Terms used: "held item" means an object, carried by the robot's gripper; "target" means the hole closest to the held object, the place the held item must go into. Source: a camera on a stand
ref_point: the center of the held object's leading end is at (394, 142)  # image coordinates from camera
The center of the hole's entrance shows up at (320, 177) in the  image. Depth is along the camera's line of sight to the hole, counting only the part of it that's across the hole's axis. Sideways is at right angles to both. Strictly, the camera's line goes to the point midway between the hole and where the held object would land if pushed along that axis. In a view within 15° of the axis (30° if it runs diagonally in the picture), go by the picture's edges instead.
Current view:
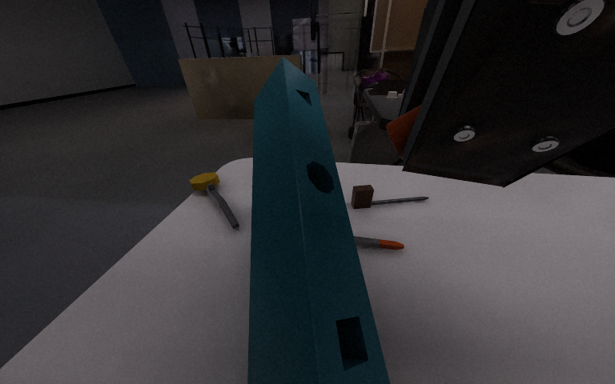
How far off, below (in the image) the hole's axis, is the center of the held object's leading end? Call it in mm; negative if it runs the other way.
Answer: 4.9
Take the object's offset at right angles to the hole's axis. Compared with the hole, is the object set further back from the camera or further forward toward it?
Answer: Further back
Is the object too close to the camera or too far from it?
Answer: Too far
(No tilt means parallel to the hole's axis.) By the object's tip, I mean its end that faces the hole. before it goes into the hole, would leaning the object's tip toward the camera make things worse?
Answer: yes
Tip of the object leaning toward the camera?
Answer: Yes
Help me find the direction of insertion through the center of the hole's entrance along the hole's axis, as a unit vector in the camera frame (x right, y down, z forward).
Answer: [-0.64, 0.46, 0.61]
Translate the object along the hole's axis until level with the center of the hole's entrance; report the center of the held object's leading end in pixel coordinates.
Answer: (330, 185)
